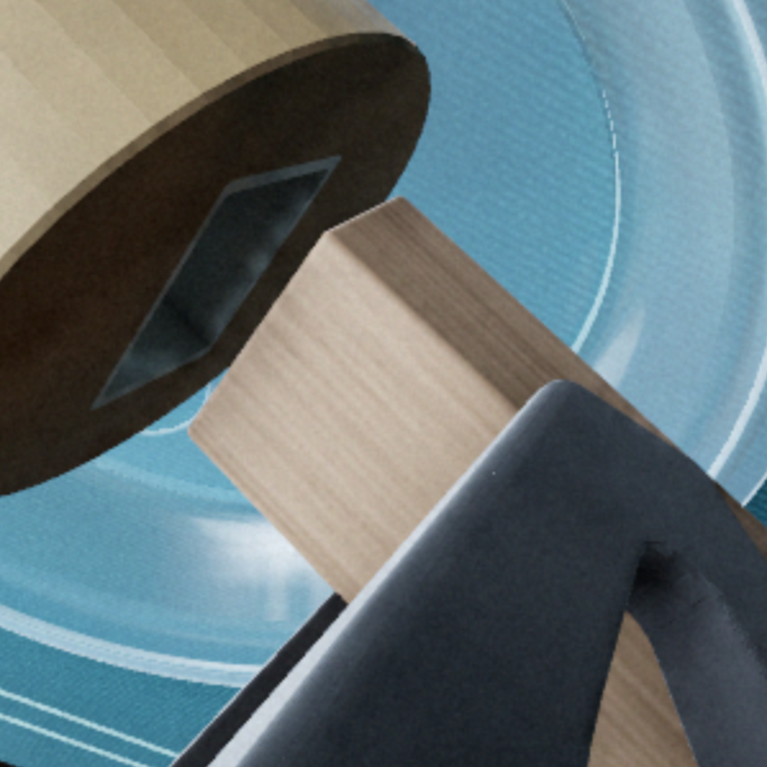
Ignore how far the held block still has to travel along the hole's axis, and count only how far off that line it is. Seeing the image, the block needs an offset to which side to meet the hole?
The left
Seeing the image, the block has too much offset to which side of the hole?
The right
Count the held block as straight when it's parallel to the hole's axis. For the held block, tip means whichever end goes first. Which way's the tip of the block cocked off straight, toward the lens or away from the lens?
Toward
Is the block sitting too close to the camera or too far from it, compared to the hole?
Too close
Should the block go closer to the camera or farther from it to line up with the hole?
Farther
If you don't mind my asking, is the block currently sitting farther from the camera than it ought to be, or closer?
closer
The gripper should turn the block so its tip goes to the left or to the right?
So the tip goes to the right.
